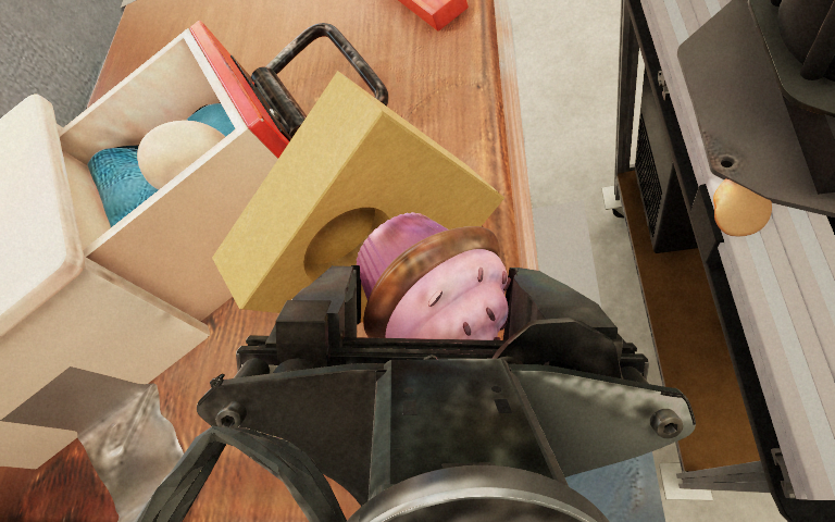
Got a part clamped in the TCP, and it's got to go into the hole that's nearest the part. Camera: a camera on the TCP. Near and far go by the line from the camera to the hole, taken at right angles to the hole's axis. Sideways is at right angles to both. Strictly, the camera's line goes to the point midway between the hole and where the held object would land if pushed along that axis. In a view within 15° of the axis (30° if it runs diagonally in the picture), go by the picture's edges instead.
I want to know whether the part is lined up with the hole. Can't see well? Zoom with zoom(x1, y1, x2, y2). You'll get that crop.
zoom(210, 50, 580, 420)
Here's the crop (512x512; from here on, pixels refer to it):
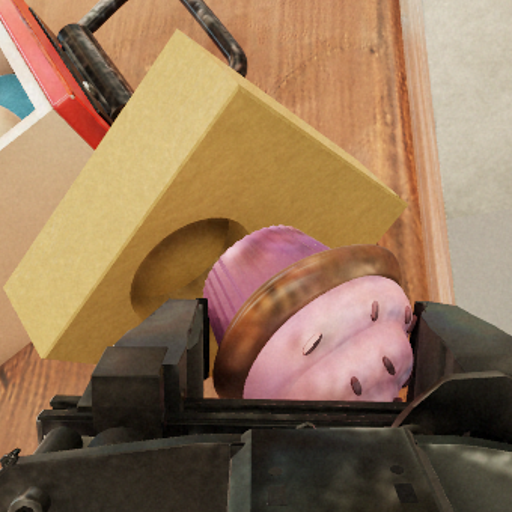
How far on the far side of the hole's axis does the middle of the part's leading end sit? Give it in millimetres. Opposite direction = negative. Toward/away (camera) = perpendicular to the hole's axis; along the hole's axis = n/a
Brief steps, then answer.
Leading end at x=253, y=270, hole at x=193, y=274
Gap along the axis ≈ 21.8 mm
Pushed straight in, it lands at x=210, y=220
Its miss has a component of 31.6 px towards the camera
Scale that way ≈ 2.27 px/mm
Offset = 31.6 / 2.27 = 13.9 mm
Final answer: -13.9
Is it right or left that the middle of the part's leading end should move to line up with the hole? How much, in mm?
13.1 mm left
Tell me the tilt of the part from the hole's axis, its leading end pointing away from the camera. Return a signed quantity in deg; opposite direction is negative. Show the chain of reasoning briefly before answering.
Leading end at x=253, y=270
30 mm back along its center line: x=322, y=354
If it were straight, that would be at x=322, y=350
The difference has a component of 2.2 px away from the camera
At about 1.87 px/mm, that's 2.2 / 1.87 = 1.2 mm
Its back end leans asin(1.2 / 30) = 2° that way, so its leading end points towards the camera
Final answer: -2
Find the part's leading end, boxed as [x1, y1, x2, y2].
[199, 222, 302, 314]
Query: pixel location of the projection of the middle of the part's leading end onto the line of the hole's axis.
x=233, y=324
